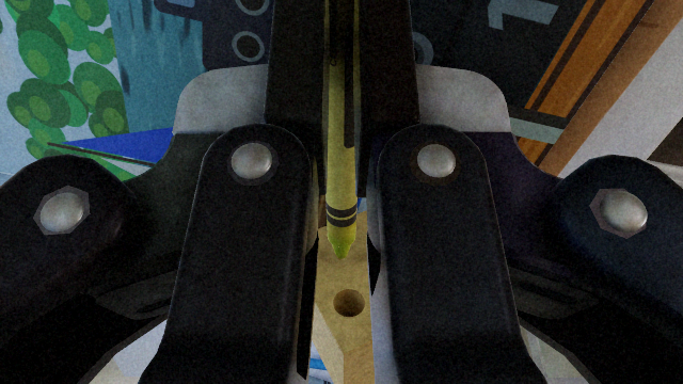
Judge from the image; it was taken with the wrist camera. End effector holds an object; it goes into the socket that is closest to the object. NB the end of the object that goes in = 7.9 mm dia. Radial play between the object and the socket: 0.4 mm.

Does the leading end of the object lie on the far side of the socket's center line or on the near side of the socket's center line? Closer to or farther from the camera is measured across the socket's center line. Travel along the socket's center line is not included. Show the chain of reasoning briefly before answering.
Leading end at [341, 256], socket at [349, 302]
Gap along the axis ≈ 2.3 mm
Pushed straight in, it lands at [341, 261]
Its miss has a component of 41.5 px to the far side
Scale that way ≈ 2.93 px/mm
Offset = 41.5 / 2.93 = 14.2 mm
=> Far side
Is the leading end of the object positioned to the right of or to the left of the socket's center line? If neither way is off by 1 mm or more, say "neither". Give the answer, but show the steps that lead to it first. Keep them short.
Leading end at [341, 256], socket at [349, 302]
Gap along the axis ≈ 2.3 mm
Pushed straight in, it lands at [341, 261]
Its miss has a component of 8.2 px left
Scale that way ≈ 3.51 px/mm
Offset = 8.2 / 3.51 = 2.3 mm
=> Left
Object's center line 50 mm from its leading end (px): [342, 114]
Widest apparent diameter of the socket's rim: 32 px
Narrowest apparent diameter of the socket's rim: 28 px
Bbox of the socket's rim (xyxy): [333, 289, 365, 317]
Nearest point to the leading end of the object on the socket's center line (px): [349, 298]
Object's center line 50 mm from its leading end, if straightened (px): [342, 112]
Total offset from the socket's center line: 14.3 mm
